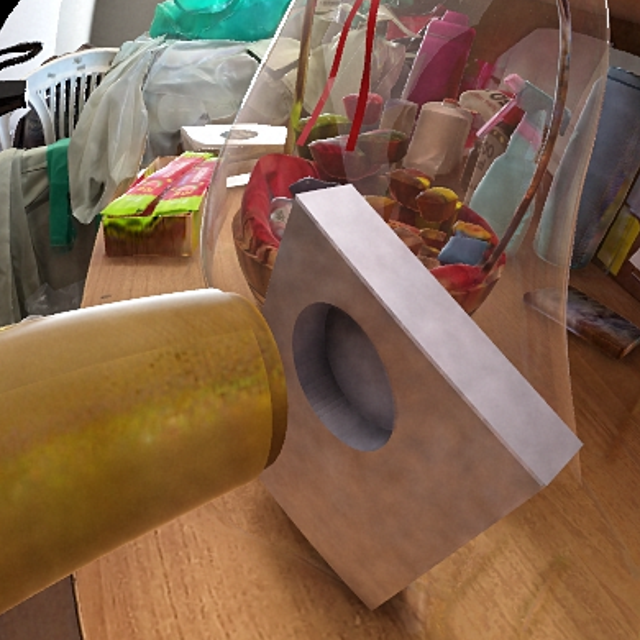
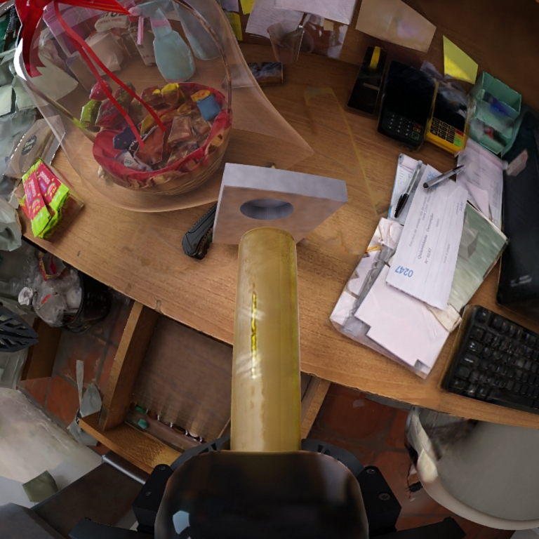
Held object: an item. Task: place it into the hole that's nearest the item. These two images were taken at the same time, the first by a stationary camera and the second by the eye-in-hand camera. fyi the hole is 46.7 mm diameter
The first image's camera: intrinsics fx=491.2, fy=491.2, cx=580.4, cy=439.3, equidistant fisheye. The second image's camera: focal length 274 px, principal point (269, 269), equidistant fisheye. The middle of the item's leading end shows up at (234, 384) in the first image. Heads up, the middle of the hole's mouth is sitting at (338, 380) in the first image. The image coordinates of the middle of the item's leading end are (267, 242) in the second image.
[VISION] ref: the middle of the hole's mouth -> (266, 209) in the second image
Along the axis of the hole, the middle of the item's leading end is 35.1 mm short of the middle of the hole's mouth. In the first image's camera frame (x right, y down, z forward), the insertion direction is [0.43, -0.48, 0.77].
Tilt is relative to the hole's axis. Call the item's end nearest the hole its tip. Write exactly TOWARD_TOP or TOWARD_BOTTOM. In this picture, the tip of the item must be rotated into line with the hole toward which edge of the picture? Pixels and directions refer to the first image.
TOWARD_TOP
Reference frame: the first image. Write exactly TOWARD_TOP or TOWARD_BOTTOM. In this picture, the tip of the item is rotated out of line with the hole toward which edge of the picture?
TOWARD_BOTTOM
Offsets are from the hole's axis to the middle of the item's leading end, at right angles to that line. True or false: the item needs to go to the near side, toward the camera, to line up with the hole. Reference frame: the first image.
False
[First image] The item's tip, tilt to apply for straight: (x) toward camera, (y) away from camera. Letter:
x
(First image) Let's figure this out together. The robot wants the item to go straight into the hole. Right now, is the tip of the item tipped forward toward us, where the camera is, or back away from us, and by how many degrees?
Back away from us, 11 degrees.
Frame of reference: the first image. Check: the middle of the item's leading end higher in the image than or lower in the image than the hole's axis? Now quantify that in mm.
higher, 12 mm
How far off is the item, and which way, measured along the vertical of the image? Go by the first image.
12 mm toward the top
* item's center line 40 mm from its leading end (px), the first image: (73, 436)
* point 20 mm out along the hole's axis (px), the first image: (283, 411)
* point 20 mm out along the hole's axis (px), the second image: (266, 231)
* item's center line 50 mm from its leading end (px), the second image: (266, 304)
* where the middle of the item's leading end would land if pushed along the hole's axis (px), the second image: (267, 200)
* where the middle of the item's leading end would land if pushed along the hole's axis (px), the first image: (347, 328)
